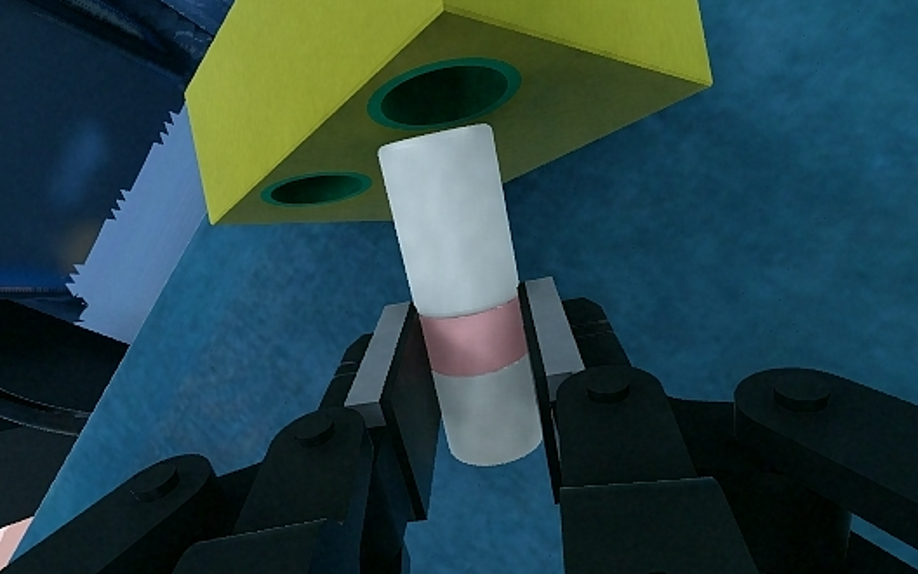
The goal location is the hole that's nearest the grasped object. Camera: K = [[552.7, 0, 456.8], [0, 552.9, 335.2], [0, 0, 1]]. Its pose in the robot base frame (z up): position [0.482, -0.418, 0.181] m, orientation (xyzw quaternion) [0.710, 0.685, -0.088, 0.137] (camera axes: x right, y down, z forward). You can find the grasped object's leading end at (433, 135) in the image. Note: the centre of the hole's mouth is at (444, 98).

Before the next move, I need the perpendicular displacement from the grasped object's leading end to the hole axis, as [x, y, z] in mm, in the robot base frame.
[-0.5, 2.9, -0.7]
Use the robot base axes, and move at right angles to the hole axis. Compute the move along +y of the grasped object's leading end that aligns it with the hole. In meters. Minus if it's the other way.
+0.0029
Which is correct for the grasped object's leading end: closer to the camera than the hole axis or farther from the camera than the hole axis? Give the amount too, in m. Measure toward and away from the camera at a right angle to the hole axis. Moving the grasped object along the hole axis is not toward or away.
0.0001 m farther
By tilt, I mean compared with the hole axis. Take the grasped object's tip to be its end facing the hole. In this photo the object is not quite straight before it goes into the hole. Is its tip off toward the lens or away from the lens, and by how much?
Toward the lens, 17°
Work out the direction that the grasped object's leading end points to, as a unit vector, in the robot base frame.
[-0.96, -0.07, 0.29]
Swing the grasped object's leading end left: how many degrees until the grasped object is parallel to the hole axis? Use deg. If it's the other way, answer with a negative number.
-1
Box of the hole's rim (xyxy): [380, 65, 507, 125]
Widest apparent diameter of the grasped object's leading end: 117 px
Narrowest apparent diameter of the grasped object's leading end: 5 px
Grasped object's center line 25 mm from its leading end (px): (462, 275)
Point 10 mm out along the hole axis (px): (455, 156)
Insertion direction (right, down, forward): [-0.19, -0.98, -0.01]
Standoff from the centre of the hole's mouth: 0.0057 m
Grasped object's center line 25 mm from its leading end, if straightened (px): (461, 278)
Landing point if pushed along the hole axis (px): (427, 102)
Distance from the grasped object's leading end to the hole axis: 0.0030 m
